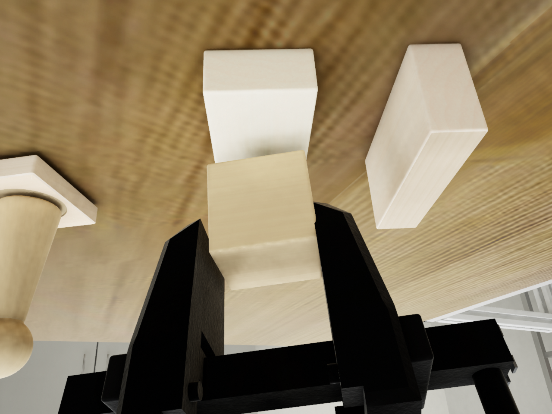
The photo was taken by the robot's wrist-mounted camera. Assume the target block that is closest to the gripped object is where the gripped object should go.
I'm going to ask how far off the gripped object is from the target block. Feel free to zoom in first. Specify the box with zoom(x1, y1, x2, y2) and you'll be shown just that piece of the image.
zoom(110, 0, 450, 340)
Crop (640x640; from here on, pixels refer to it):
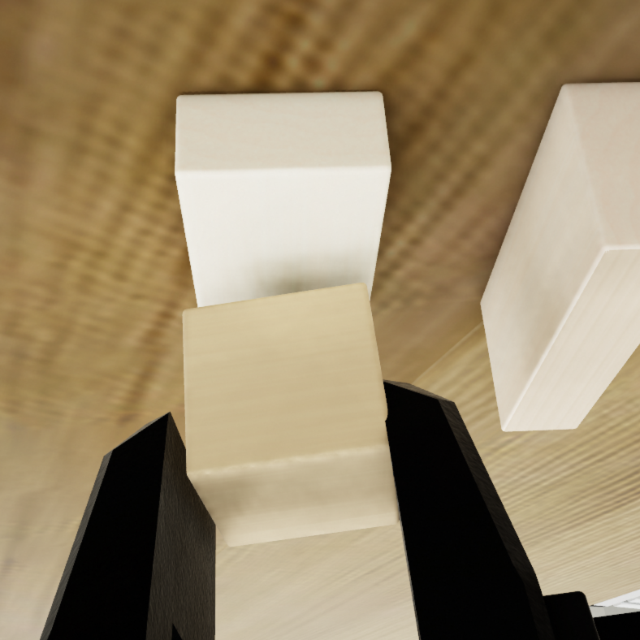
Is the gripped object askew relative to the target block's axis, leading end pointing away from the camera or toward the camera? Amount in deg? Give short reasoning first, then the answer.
Leading end at [286, 345]
20 mm back along its center line: [297, 454]
If it were straight, that would be at [291, 459]
The difference has a component of 4.1 px toward the camera
At about 2.46 px/mm, that's 4.1 / 2.46 = 1.7 mm
Its back end leans asin(1.7 / 20) = 5° that way, so its leading end points away from the camera
So: Away, 5 deg
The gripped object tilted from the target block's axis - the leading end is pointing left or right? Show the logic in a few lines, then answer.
Leading end at [286, 345]
20 mm back along its center line: [297, 454]
If it were straight, that would be at [291, 459]
The difference has a component of 6.0 px right
At about 6.58 px/mm, that's 6.0 / 6.58 = 0.9 mm
Its back end leans asin(0.9 / 20) = 3° that way, so its leading end points left
So: Left
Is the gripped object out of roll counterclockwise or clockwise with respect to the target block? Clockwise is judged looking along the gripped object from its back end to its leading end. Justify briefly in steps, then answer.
Across its leading end, its midline runs from [202, 357] to [371, 332]
Matched to the target block, that would run from [200, 351] to [371, 339]
So it's rolled about 8° counterclockwise
So: Counterclockwise
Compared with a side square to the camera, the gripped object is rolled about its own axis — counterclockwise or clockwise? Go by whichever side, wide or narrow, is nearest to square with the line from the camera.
Counterclockwise
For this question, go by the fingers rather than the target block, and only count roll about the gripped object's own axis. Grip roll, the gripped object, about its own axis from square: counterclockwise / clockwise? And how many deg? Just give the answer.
Clockwise, 1 deg
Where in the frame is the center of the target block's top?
[284, 291]
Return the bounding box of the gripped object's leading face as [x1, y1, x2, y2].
[181, 279, 376, 399]
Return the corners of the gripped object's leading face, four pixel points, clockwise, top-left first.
[181, 307], [366, 279], [376, 376], [220, 399]
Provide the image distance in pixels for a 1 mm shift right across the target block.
5.9
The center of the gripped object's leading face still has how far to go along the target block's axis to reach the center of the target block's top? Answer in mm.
10.4 mm
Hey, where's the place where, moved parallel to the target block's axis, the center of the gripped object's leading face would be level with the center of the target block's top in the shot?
[284, 291]
